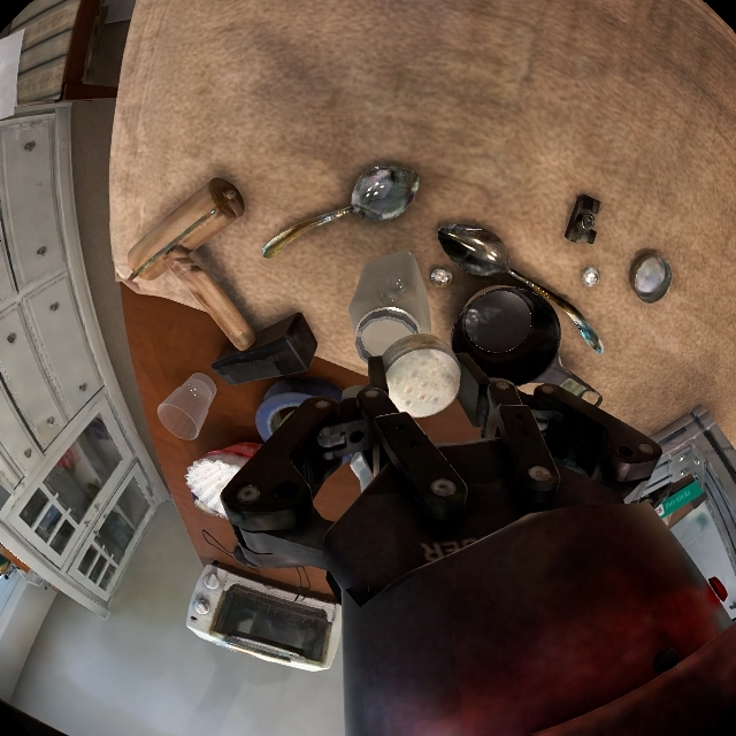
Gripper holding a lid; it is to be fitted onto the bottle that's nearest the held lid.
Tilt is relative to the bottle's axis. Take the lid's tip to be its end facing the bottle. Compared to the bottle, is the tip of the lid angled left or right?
Left.

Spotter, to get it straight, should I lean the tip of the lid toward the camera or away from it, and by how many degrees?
Toward the camera, 4.7°

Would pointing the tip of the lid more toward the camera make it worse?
No

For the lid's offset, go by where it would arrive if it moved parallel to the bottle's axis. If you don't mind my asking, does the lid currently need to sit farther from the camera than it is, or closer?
closer

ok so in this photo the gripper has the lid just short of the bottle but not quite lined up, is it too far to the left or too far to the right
too far to the right
